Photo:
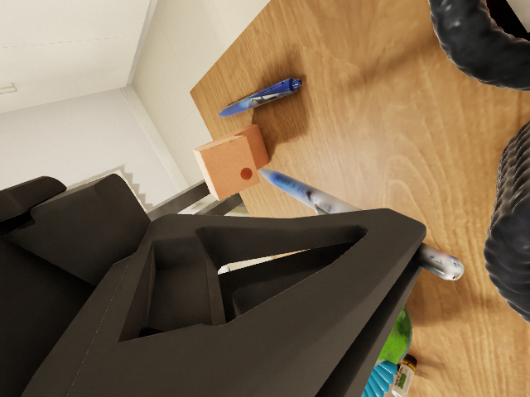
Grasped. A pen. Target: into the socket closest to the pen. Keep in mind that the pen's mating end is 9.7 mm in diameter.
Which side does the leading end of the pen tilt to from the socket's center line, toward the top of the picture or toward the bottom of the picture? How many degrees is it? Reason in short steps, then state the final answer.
Leading end at (260,169)
50 mm back along its center line: (285,183)
If it were straight, that would be at (292,179)
The difference has a component of 5.9 px toward the bottom of the picture
At about 1.59 px/mm, that's 5.9 / 1.59 = 3.7 mm
Its tail end leans asin(3.7 / 50) = 4° that way, so its leading end points toward the top of the picture
Final answer: up, 4°

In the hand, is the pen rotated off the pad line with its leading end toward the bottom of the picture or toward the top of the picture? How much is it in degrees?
0°

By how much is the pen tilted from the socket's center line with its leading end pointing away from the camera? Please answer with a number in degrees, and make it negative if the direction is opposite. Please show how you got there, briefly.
If it were straight, the pen would be seen about 25° from end-on
It's seen about 21° from end-on
Its tail end leans 25 - 21 = 4° nearer to the camera, so its leading end points further from the camera
Final answer: 4

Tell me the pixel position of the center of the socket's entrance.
(246,173)

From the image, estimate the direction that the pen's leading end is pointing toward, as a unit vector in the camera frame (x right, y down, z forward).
[-0.34, -0.29, 0.89]

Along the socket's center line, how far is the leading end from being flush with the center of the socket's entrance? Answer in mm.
29.0 mm

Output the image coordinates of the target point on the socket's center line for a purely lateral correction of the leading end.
(258,178)

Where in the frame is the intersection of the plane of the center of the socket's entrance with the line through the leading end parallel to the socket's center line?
(247,166)

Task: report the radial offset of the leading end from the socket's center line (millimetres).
7.5 mm
